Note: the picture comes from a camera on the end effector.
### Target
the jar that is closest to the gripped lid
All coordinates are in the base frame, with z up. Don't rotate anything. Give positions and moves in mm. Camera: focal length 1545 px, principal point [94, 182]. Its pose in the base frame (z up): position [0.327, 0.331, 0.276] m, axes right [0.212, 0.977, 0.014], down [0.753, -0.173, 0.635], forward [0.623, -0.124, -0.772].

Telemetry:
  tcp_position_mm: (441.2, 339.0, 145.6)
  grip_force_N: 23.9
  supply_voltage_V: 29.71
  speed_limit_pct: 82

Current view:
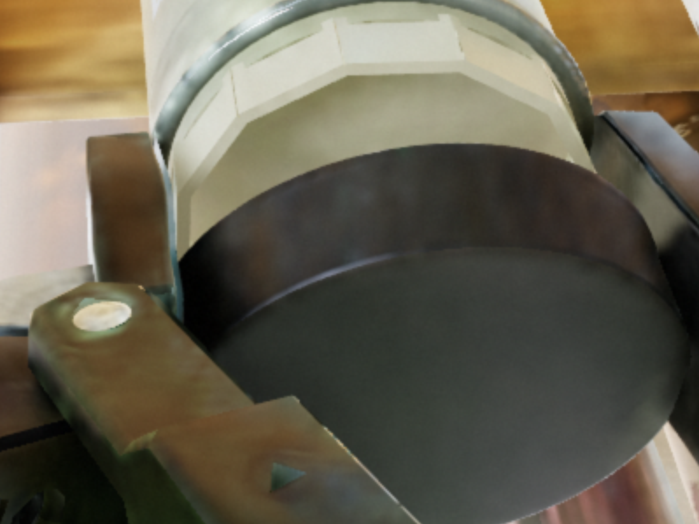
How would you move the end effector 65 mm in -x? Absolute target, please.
(376.2, 339.0, 145.6)
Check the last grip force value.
23.9 N
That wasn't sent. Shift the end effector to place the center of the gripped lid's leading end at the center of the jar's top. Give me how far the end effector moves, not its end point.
(-2.6, 0.1, -9.9)
